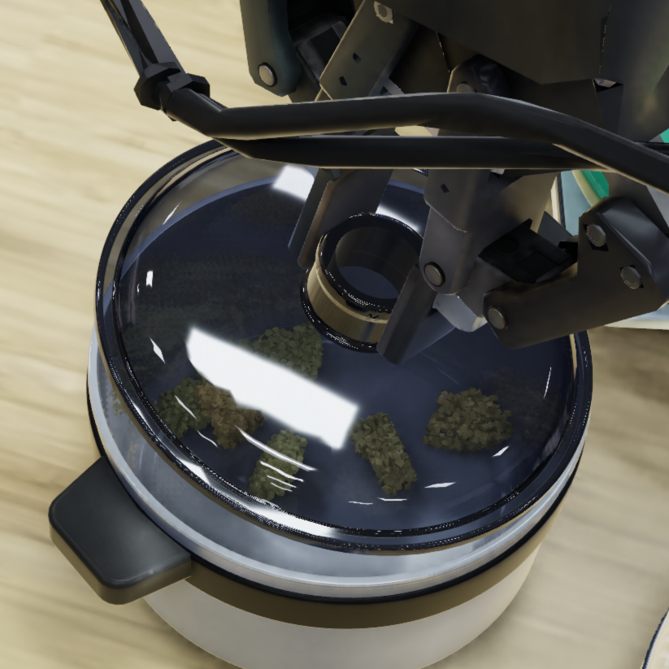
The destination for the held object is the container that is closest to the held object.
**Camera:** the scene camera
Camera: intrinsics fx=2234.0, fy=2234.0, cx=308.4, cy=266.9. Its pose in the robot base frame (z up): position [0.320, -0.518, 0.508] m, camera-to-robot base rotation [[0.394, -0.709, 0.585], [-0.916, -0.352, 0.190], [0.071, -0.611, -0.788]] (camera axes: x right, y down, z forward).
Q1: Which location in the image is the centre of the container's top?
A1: [341, 363]

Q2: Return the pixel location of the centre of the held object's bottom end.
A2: [347, 329]

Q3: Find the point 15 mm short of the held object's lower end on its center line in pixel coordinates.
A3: [363, 293]

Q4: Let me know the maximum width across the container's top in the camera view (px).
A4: 506

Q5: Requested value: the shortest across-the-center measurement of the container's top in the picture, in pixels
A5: 410

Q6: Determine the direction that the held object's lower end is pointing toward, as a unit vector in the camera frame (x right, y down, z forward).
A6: [-0.25, 0.59, 0.77]

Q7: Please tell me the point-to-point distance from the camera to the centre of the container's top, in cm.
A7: 55.0 cm

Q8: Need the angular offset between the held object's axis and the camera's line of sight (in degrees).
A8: 39

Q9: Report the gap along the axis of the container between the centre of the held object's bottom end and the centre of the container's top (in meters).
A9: 0.0133

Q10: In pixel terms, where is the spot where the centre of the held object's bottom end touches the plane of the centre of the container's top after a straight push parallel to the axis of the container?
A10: [342, 361]

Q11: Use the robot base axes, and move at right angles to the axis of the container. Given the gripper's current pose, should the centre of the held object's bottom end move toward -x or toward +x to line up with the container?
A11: -x

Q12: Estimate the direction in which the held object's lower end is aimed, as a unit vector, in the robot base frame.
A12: [-0.07, 0.17, -0.98]

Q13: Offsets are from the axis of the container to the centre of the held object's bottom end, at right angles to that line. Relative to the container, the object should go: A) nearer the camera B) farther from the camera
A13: A

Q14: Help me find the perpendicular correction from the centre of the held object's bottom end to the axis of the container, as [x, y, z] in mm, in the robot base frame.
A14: [-0.9, -0.1, 0.0]

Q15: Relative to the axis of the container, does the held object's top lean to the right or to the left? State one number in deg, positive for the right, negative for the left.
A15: 10
